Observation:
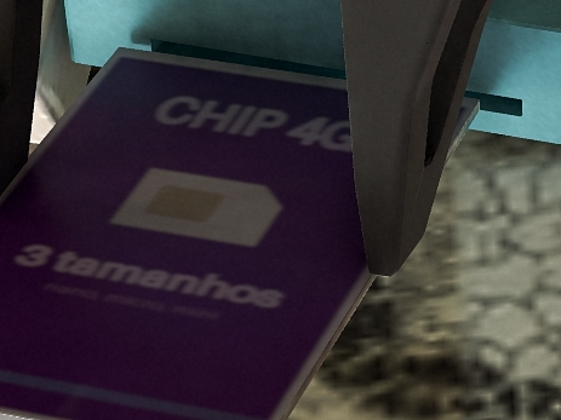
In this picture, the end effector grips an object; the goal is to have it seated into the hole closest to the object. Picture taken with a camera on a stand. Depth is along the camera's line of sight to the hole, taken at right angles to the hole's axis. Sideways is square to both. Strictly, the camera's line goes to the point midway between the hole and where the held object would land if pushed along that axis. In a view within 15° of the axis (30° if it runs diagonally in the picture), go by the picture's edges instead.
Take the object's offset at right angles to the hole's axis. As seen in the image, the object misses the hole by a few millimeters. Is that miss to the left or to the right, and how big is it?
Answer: To the left, 4.6 mm

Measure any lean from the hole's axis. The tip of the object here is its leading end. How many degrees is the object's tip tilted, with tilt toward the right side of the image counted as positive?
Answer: 3°

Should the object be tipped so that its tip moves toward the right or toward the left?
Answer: Its tip should move toward the left.

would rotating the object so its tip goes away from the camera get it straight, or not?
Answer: no
